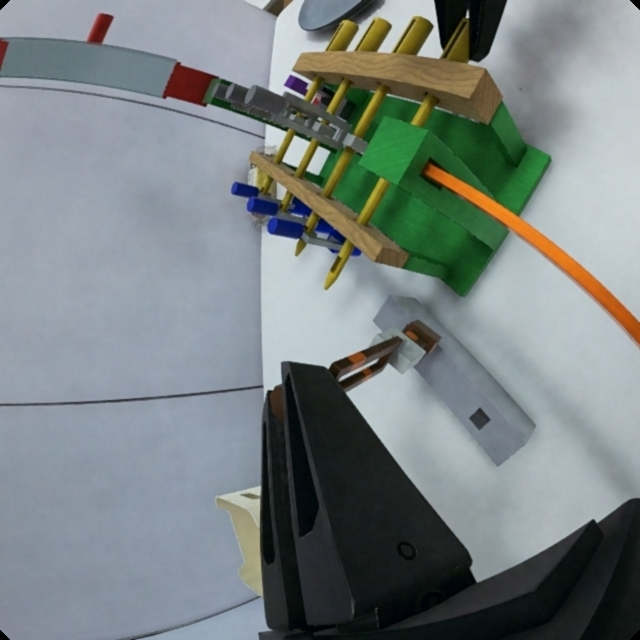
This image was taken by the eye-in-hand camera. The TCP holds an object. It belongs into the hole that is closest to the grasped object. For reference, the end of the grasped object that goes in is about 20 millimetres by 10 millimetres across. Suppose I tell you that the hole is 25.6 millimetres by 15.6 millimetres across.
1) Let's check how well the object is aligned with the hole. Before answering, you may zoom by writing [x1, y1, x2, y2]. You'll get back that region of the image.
[330, 220, 530, 420]
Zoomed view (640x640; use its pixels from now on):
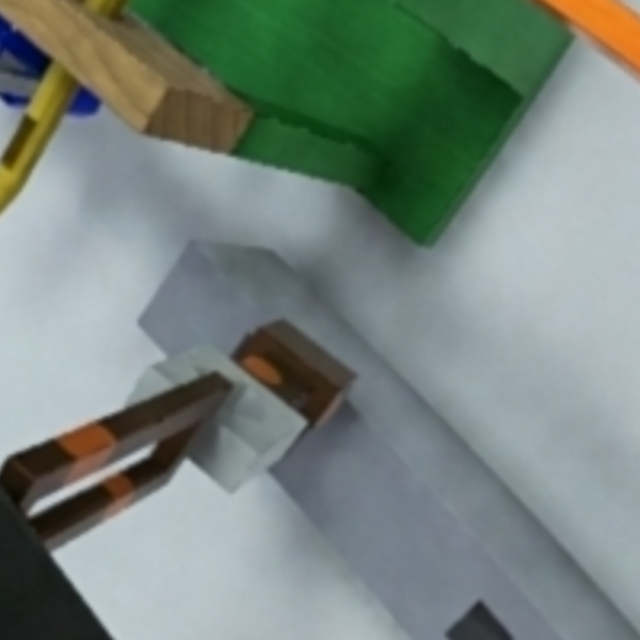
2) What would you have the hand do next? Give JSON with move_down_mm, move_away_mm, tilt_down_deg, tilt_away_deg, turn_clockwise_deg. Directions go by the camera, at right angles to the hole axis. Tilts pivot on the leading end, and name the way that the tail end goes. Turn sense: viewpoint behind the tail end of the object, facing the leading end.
{"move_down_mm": 5.5, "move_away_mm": 16.8, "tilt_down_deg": -8, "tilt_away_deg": 10, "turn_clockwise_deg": 4}
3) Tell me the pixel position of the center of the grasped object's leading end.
[308, 365]
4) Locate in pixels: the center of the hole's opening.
[265, 395]
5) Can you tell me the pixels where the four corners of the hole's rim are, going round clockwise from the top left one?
[248, 330], [323, 410], [281, 461], [210, 382]
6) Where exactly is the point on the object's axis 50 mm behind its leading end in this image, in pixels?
[214, 416]
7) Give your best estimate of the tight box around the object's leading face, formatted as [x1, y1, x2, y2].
[257, 317, 359, 414]
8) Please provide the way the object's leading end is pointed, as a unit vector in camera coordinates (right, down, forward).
[0.60, -0.12, 0.79]
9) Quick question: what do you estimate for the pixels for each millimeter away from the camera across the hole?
3.8
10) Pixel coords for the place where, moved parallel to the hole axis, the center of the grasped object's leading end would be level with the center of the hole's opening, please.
[330, 364]
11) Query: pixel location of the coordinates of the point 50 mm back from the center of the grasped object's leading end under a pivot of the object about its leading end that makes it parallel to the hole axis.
[161, 374]
